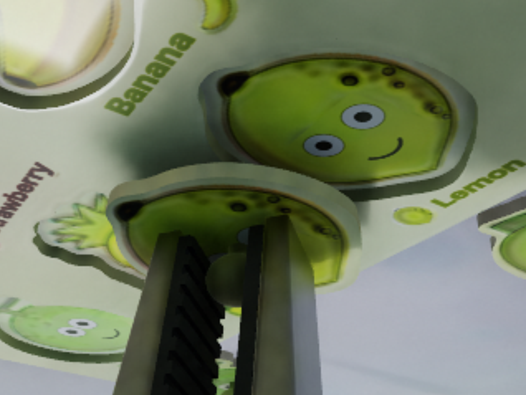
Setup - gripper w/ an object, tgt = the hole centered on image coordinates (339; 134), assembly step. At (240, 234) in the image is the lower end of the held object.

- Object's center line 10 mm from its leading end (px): (238, 278)
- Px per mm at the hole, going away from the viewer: 3.0
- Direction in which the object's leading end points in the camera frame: [0.00, -0.75, 0.66]
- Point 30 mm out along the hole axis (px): (343, 286)

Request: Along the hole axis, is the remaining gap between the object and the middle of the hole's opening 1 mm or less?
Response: No
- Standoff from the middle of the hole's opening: 10 mm
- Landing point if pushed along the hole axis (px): (243, 192)
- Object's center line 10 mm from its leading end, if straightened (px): (237, 280)

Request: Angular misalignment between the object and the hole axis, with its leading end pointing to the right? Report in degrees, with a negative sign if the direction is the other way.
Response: -1

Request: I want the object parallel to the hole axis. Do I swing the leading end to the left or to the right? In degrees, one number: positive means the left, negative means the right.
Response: -1

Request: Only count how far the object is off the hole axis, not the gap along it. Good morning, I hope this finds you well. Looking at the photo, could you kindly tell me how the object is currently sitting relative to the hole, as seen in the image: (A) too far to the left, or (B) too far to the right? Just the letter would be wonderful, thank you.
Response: A

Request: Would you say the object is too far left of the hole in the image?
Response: Yes

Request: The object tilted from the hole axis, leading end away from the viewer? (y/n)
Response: Yes

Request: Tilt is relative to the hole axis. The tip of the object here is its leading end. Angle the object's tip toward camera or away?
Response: toward

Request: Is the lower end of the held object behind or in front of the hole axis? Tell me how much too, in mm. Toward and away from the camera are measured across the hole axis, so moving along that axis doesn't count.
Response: 23 mm behind
